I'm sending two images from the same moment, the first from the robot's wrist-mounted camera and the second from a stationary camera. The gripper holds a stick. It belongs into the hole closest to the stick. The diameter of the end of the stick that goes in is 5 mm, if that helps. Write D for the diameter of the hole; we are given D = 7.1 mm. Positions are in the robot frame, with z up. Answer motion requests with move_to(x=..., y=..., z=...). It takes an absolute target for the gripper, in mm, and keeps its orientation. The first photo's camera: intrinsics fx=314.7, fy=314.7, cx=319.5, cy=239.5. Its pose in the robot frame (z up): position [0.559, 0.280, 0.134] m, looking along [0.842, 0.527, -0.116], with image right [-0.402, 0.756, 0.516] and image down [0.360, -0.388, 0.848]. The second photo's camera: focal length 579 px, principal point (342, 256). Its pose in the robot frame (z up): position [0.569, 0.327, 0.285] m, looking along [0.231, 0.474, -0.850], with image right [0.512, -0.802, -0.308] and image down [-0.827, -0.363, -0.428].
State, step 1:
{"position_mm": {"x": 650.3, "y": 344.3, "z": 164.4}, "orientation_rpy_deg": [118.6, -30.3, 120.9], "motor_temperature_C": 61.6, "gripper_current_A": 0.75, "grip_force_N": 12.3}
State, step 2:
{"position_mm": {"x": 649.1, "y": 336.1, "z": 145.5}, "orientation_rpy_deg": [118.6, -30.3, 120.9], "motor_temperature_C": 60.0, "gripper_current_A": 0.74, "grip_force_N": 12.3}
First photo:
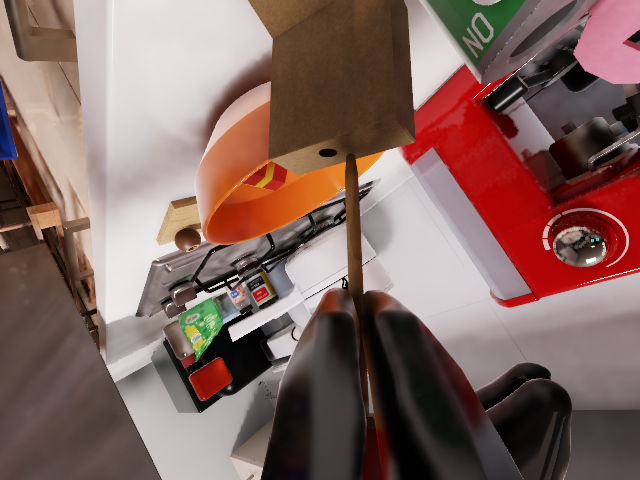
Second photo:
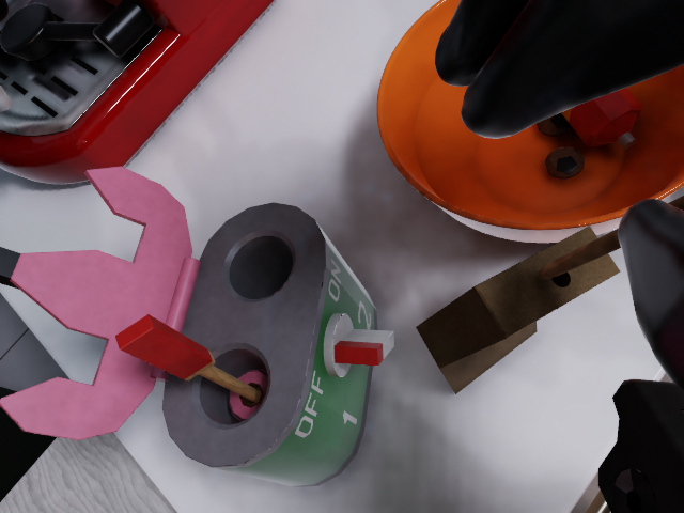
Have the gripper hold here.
move_to(x=649.1, y=336.1, z=145.5)
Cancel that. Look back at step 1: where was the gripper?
{"x": 650.3, "y": 344.3, "z": 164.4}
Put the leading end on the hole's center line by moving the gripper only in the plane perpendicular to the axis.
move_to(x=653.6, y=330.2, z=141.1)
